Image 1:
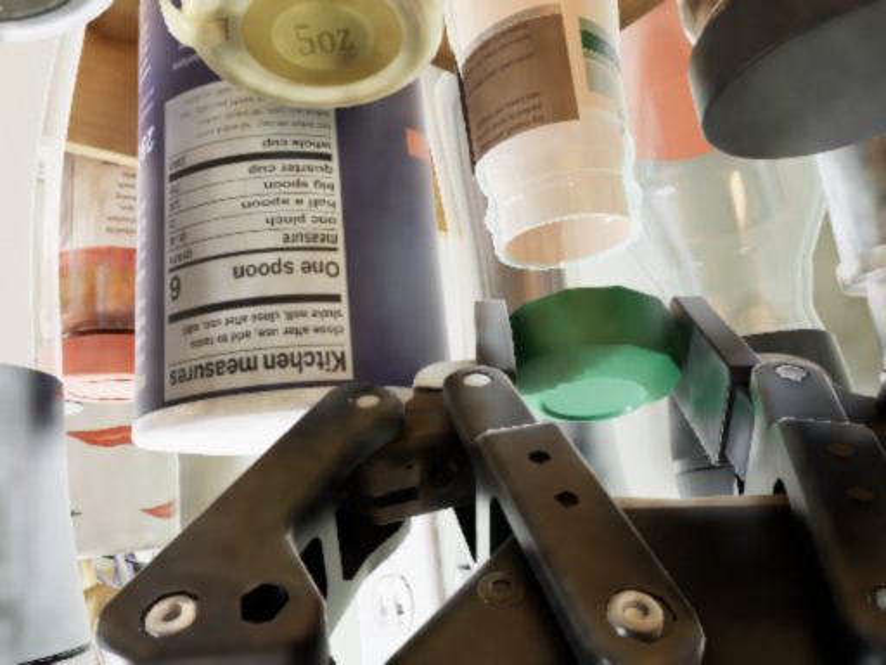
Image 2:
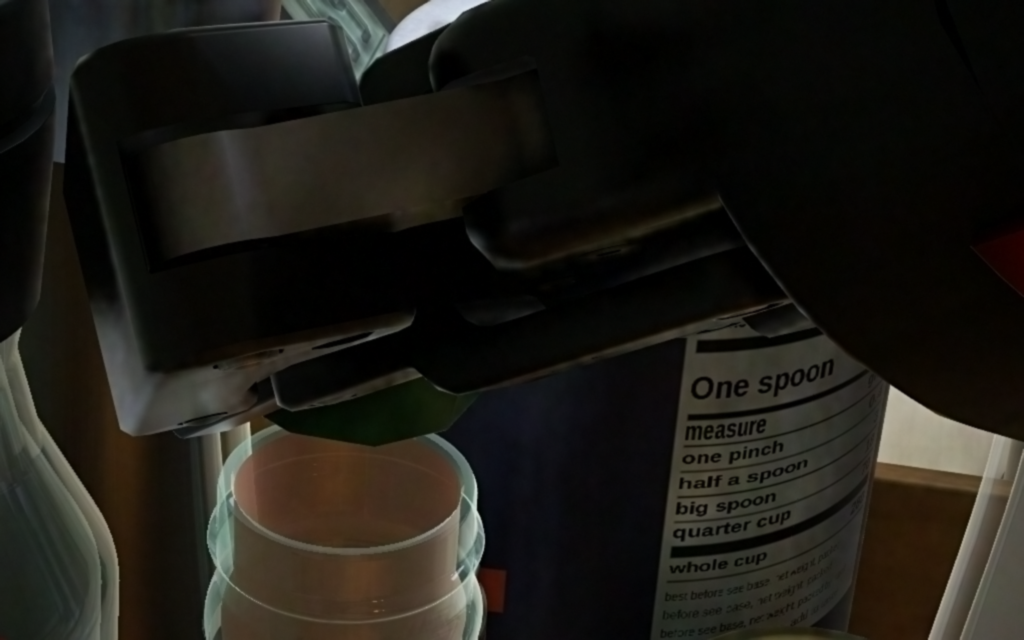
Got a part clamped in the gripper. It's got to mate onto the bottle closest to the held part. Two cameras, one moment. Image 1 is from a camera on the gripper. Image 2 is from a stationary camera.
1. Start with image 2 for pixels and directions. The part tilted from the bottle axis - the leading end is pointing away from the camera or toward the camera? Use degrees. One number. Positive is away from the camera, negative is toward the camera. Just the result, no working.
11

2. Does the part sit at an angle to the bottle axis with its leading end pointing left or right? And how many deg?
11° left

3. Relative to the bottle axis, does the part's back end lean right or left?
Right

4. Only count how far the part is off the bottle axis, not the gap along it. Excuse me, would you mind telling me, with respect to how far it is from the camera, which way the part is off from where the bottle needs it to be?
Too far from the camera
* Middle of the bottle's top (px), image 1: (567, 244)
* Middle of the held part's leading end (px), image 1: (582, 332)
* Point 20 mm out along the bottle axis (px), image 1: (580, 325)
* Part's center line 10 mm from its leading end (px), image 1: (588, 371)
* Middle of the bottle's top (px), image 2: (348, 480)
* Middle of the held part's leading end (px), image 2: (336, 335)
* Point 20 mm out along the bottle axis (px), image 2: (352, 351)
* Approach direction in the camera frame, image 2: [-0.06, 0.87, 0.49]
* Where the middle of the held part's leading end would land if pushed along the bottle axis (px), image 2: (332, 471)
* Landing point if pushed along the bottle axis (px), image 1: (569, 248)

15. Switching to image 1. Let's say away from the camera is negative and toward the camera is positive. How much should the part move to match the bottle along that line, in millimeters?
+3.0 mm

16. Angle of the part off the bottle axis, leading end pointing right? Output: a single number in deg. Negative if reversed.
1

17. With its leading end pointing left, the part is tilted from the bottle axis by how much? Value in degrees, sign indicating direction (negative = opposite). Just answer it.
-1
